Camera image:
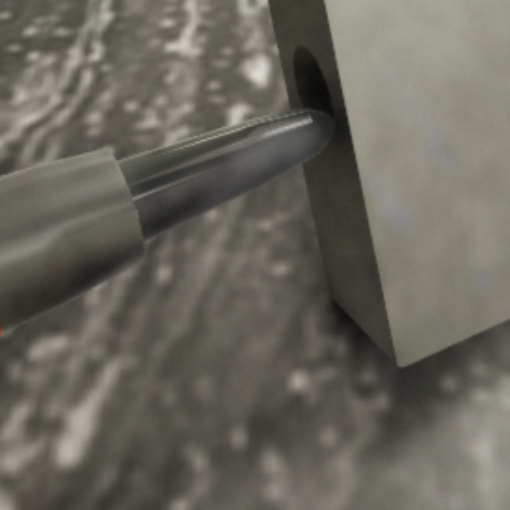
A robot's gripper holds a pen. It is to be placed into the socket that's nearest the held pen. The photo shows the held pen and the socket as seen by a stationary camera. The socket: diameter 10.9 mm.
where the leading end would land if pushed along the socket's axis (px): (331, 122)

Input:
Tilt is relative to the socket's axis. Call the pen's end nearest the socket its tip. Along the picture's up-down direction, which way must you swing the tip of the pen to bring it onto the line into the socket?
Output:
Downward

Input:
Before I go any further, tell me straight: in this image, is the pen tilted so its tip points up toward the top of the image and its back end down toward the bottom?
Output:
Yes
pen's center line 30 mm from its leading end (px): (52, 232)
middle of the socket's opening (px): (312, 92)
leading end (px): (330, 122)
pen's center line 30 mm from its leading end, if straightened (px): (46, 217)
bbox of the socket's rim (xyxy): [293, 45, 333, 139]

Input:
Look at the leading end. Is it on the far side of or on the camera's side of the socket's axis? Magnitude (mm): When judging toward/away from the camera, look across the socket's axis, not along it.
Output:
camera's side, 3.1 mm

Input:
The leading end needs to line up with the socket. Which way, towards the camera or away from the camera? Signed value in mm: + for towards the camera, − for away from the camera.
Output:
-3.1

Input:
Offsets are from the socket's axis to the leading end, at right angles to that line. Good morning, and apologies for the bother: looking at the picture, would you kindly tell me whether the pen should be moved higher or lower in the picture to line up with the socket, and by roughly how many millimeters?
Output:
Higher, by 3.7 mm
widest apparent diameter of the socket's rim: 98 px
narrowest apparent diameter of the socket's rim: 30 px

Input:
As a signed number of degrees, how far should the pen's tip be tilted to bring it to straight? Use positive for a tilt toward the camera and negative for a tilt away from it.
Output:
+3°

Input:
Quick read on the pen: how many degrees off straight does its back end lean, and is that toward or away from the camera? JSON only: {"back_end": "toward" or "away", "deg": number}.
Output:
{"back_end": "toward", "deg": 3}
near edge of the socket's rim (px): (327, 86)
